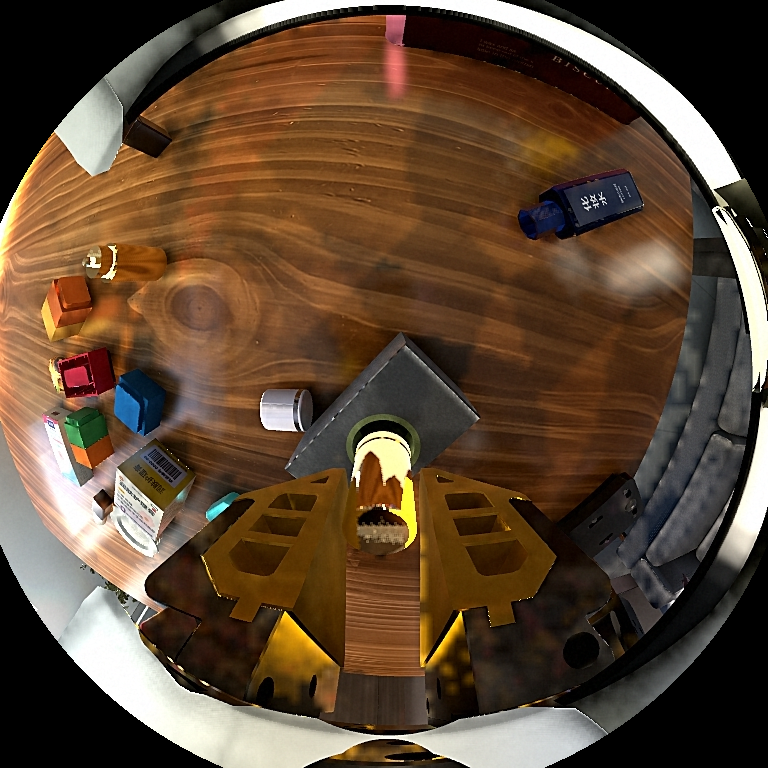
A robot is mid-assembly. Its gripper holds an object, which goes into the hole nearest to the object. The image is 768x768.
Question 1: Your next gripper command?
Move the object 2.0 mm to the far side. Then guide it straight in.
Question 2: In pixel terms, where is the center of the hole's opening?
[383, 448]
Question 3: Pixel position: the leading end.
[383, 455]
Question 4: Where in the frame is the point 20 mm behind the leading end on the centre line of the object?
[381, 487]
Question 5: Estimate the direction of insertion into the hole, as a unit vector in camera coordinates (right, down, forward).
[0.01, -0.30, 0.96]
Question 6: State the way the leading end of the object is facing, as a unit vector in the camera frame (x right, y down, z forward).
[0.02, -0.31, 0.95]
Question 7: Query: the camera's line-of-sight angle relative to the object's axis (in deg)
32
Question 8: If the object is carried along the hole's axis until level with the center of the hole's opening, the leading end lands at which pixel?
[383, 444]
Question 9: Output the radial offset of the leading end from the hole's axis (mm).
2.0
